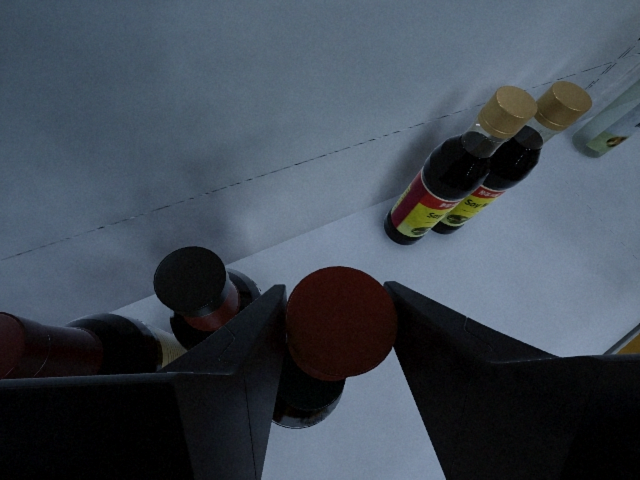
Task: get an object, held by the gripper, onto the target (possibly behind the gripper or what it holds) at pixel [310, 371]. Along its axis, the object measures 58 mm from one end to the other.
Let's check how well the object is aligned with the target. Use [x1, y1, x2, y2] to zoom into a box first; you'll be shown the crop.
[220, 220, 450, 450]
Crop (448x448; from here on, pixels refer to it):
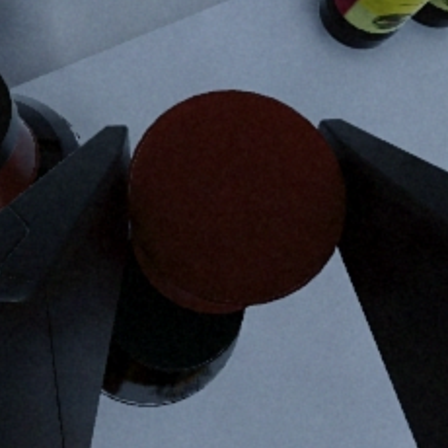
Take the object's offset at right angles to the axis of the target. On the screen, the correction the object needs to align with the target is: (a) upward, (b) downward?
(b) downward
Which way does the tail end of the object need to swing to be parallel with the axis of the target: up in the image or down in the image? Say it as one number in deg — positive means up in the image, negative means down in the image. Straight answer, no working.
+2.3
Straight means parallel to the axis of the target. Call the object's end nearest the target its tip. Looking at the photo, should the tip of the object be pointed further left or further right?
It should be pointed further left.
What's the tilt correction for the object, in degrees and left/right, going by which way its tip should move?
5.6° left
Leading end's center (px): [213, 227]
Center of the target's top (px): [175, 295]
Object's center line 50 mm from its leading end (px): [236, 200]
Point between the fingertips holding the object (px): [212, 149]
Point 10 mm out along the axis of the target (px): [180, 294]
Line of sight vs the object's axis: 6.3 degrees
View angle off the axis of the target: 6.6 degrees
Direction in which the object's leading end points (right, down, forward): [-0.04, 0.38, 0.92]
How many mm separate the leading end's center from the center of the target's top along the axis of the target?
Hard to tell from nearly end-on: roughly 0 to 12 mm. A look from the side would settle it.
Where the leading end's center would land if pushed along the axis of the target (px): [209, 229]
